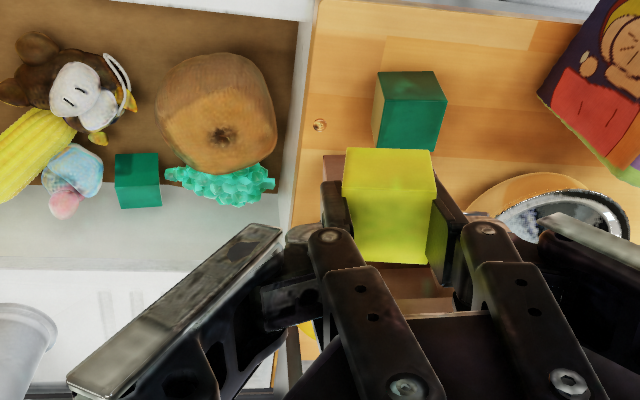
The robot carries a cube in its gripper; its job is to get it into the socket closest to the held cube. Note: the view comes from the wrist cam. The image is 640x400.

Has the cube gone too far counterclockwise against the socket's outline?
No

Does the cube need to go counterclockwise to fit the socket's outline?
Yes

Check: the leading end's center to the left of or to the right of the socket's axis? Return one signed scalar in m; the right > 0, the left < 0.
-0.0080

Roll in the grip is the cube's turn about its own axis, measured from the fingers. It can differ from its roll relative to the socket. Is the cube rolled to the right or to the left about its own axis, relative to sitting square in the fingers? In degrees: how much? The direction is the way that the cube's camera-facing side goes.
9 degrees left
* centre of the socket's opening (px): (402, 266)
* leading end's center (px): (383, 237)
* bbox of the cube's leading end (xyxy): [340, 213, 427, 265]
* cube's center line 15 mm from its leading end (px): (385, 203)
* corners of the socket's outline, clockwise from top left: (352, 239), (435, 236), (459, 296), (362, 300)
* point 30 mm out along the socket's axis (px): (410, 202)
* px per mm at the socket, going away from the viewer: 1.8
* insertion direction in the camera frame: [0.00, 0.82, 0.57]
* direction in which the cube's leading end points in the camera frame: [0.02, 0.84, 0.54]

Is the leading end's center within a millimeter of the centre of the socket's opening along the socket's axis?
no
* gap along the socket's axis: 0.0132 m
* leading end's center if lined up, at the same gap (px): (405, 239)
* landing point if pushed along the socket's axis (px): (380, 264)
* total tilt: 2 degrees
